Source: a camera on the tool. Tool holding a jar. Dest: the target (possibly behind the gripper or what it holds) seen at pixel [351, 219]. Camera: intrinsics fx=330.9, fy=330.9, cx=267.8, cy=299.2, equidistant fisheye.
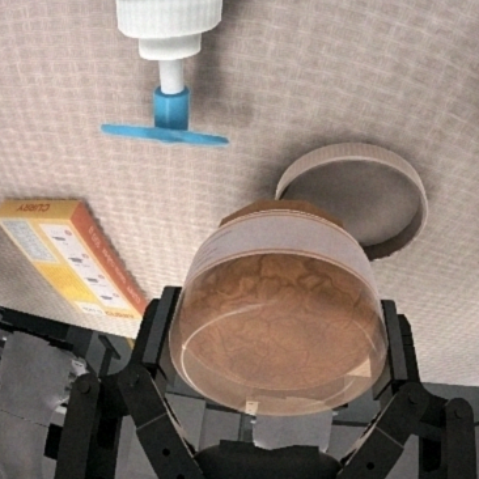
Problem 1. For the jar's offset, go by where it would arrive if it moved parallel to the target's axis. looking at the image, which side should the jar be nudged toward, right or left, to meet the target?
right

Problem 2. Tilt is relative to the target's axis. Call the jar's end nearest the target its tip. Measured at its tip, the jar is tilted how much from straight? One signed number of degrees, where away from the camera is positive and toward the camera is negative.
+15.3°

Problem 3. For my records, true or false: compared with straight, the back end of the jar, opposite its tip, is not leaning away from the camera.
True

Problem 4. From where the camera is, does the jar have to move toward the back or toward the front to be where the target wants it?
front

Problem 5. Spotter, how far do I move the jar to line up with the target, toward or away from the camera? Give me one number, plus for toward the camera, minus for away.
+5 mm

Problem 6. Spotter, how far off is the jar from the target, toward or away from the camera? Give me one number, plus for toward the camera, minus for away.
-5 mm

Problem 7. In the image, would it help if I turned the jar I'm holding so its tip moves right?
Yes

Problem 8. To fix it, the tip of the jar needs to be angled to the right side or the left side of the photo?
It needs to be angled to the right side.
